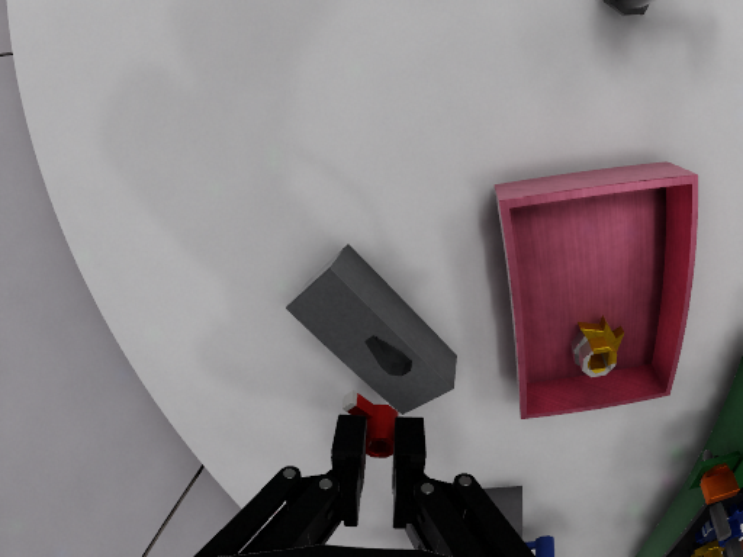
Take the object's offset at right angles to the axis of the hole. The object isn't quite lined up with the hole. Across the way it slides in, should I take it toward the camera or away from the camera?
away

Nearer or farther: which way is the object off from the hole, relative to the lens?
Nearer

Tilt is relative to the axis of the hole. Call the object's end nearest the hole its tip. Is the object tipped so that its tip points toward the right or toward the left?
Its tip points toward the left.

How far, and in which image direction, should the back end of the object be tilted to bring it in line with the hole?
10° to the left

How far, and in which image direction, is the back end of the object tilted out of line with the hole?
10° to the right
